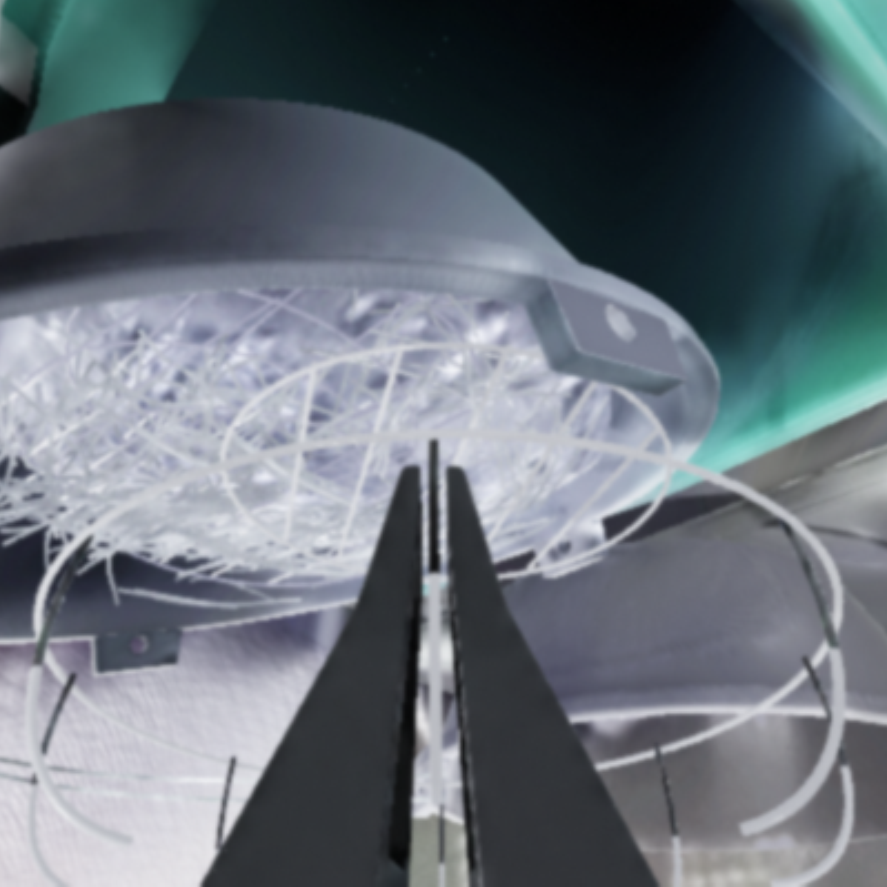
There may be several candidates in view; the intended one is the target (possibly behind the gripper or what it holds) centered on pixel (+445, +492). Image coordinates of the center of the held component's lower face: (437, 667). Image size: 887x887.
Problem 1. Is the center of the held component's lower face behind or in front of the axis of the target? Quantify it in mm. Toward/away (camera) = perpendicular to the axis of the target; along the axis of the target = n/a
in front, 12.9 mm
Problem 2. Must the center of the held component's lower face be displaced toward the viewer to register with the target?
no
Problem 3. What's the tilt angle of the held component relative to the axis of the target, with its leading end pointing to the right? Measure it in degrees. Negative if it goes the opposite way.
-1
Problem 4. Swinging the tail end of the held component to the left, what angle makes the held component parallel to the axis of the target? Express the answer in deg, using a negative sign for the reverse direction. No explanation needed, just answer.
+1
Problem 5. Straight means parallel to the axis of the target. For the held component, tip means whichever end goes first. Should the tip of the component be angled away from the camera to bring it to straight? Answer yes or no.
no
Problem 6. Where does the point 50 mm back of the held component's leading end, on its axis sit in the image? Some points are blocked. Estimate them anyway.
(438, 859)
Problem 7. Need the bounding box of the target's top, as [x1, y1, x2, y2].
[220, 347, 672, 581]
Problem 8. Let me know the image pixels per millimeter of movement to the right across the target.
2.4
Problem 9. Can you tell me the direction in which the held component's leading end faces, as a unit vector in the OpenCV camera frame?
[-0.01, -0.65, 0.76]
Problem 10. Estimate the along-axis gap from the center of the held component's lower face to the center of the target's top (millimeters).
71.6 mm
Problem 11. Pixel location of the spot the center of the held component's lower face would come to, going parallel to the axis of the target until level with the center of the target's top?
(440, 476)
